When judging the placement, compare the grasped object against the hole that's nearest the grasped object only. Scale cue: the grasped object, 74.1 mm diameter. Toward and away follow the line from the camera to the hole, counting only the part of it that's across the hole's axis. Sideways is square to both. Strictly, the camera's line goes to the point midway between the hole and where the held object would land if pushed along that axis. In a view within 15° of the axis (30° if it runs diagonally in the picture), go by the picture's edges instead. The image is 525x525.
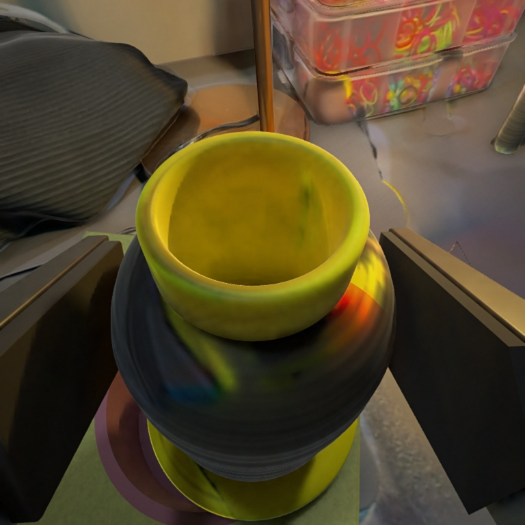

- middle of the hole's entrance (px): (208, 386)
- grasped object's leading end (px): (253, 391)
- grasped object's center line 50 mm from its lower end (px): (248, 338)
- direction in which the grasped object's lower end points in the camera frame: [0.00, 0.56, 0.83]
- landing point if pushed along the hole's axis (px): (254, 393)
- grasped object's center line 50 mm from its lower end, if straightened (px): (233, 338)
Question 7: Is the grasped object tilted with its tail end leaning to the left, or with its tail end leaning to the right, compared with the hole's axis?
right
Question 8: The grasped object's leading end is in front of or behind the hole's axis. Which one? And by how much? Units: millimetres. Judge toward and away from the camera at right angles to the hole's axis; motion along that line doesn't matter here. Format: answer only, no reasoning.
in front, 11.8 mm
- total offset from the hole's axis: 17.3 mm
